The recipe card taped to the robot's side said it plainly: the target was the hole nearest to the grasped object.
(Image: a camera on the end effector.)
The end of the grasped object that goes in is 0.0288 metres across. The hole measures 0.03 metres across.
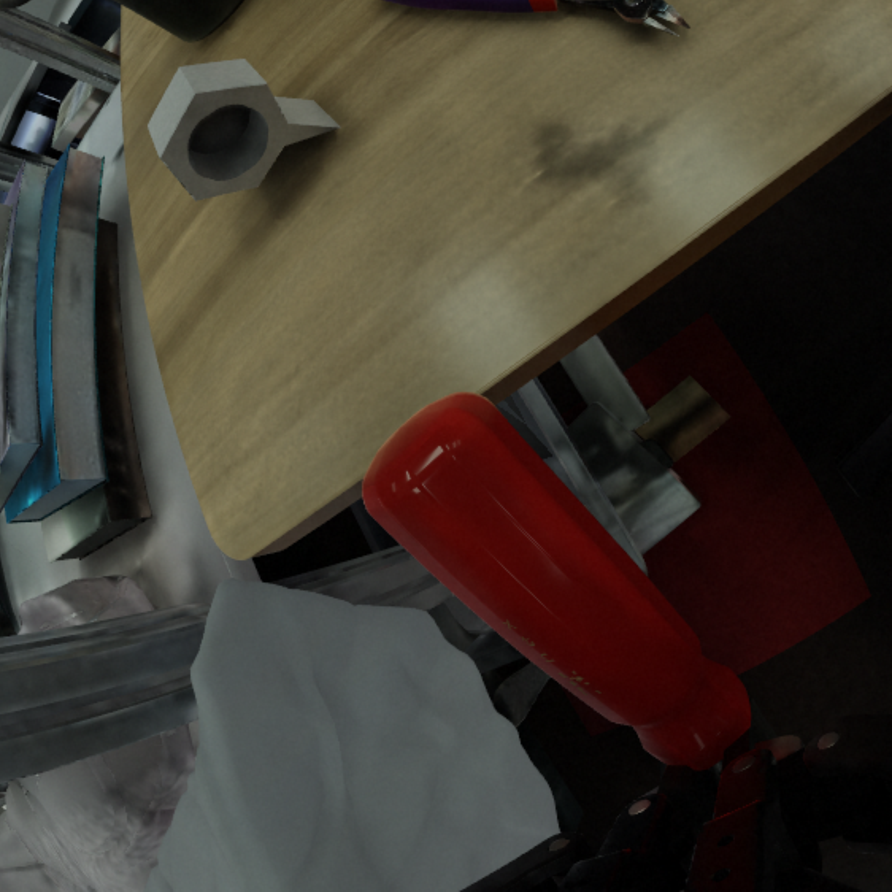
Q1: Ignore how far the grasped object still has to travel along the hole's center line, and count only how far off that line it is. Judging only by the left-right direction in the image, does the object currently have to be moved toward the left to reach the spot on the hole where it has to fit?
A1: No
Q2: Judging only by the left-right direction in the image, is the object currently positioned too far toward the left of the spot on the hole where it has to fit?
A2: Yes
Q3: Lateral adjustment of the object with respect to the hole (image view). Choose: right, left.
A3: Right
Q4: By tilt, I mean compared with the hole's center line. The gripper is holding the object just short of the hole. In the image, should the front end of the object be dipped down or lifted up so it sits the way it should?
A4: down
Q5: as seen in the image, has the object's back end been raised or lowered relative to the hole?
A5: it's been lowered.
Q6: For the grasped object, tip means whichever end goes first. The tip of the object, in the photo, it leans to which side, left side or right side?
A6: left
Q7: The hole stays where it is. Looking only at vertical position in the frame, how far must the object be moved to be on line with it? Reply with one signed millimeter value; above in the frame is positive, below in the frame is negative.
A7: -17.3 mm
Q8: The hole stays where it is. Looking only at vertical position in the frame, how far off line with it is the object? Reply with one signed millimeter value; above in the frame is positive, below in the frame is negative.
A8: +17.3 mm
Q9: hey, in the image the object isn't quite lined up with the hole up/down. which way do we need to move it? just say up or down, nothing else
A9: down
